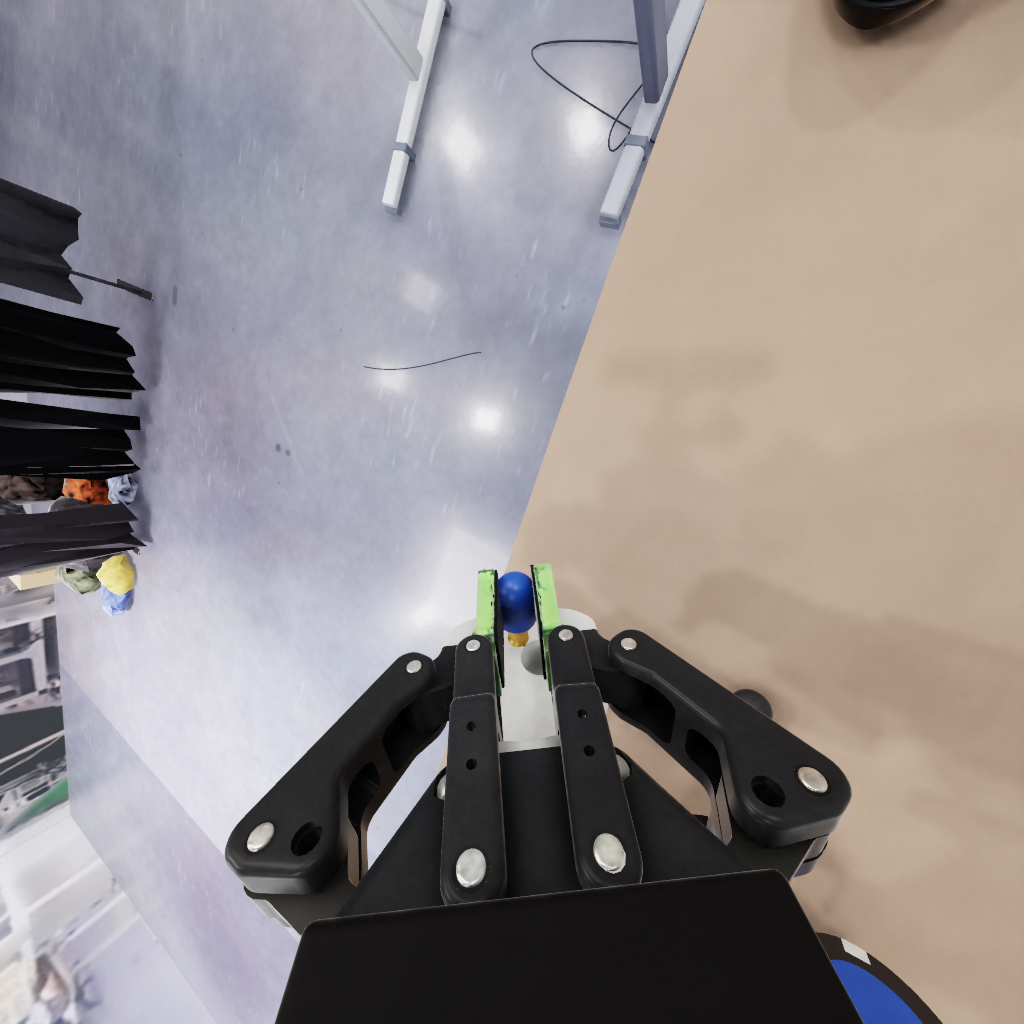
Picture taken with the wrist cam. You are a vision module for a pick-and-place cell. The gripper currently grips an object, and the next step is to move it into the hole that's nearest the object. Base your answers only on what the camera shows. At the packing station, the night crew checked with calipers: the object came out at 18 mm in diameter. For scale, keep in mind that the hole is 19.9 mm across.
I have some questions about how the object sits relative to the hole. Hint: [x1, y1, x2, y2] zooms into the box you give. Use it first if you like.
[410, 540, 590, 720]
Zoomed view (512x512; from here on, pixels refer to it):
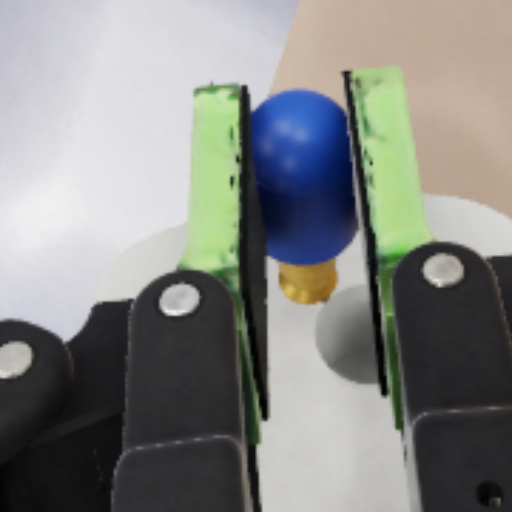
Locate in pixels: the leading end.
[308, 284]
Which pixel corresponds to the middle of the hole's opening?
[369, 332]
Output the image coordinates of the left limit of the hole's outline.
[314, 333]
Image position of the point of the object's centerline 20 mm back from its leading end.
[303, 210]
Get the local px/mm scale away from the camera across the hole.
5.0
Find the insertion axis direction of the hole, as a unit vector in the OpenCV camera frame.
[0.04, 0.79, 0.62]
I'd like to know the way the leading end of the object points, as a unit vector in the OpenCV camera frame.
[0.05, 0.79, 0.61]
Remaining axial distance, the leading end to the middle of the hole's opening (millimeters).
19.2 mm
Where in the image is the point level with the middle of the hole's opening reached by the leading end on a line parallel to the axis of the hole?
[312, 346]
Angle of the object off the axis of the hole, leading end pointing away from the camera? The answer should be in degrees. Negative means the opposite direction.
-0.3
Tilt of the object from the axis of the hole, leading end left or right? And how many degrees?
0.5° right
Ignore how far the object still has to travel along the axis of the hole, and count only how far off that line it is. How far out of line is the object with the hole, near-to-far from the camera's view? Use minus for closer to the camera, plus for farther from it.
-2.5 mm
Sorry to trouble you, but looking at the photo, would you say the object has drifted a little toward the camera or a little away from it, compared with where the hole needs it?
toward
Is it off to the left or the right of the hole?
left
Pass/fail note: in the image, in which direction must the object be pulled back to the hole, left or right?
Right
